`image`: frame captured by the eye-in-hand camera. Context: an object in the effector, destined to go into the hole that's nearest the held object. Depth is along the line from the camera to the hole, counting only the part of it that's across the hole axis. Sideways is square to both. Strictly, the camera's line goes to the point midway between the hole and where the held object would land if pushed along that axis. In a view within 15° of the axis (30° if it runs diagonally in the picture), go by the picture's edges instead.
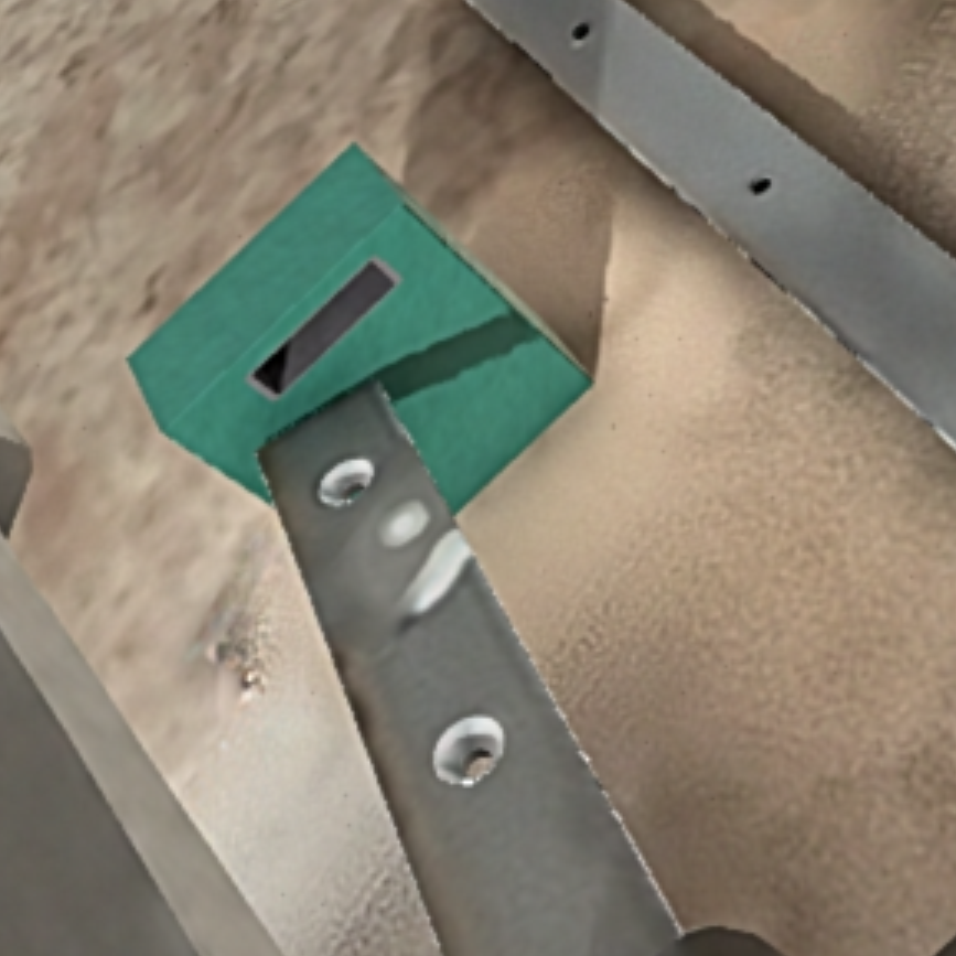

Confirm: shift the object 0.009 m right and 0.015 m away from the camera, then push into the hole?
No. That move goes the wrong way. Swing the object's rear end 3° right and 13° away from the camera, pivoting on its leading end. Turn it 15° counterclockwise, as seen from its rear end. Move the object 0.009 m right and 0.015 m toward the camera. Then slide it straight in.
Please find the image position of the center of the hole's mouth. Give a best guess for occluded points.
(324, 329)
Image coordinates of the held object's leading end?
(320, 422)
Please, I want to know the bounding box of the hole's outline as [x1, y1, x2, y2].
[250, 260, 397, 396]
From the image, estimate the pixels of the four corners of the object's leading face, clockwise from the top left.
(252, 450), (376, 377), (387, 396), (264, 468)
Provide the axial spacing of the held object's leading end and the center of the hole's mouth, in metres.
0.003 m
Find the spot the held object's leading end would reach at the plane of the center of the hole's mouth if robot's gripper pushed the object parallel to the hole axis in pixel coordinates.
(314, 413)
